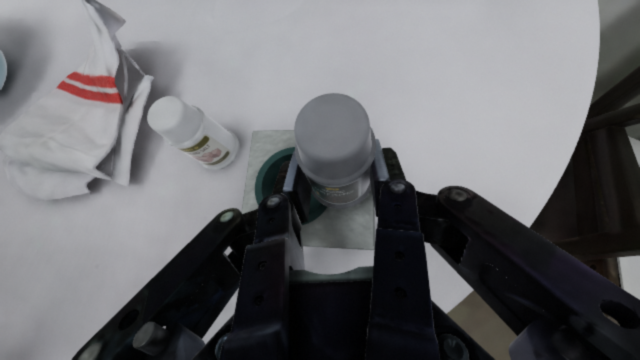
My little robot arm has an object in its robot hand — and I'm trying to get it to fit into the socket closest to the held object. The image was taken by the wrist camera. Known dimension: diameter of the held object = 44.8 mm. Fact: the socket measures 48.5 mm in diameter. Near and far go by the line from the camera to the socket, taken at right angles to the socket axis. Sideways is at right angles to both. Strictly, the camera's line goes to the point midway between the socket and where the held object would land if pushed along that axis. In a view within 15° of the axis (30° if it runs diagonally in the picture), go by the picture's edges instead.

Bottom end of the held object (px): [340, 176]
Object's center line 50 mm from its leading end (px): [334, 144]
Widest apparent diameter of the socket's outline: 67 px
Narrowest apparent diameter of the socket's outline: 63 px
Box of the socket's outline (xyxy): [261, 153, 326, 218]
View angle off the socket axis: 19.9°
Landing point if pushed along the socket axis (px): [340, 178]
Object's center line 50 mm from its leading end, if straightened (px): [335, 146]
